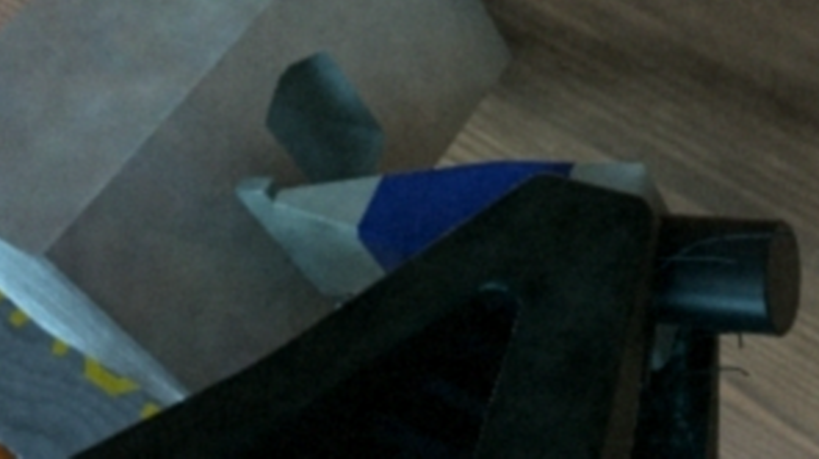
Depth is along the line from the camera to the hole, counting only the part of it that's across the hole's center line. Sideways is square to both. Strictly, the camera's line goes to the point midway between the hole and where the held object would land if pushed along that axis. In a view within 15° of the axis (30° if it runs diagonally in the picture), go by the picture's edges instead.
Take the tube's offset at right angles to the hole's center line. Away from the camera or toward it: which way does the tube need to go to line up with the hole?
away
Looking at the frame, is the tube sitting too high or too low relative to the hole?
Too low
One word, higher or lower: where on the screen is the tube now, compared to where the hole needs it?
lower
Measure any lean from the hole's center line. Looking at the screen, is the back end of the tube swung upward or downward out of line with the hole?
upward
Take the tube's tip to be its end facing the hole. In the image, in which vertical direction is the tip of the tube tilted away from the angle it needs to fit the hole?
Down
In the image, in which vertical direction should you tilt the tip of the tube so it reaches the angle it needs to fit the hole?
Up
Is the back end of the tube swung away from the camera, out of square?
Yes
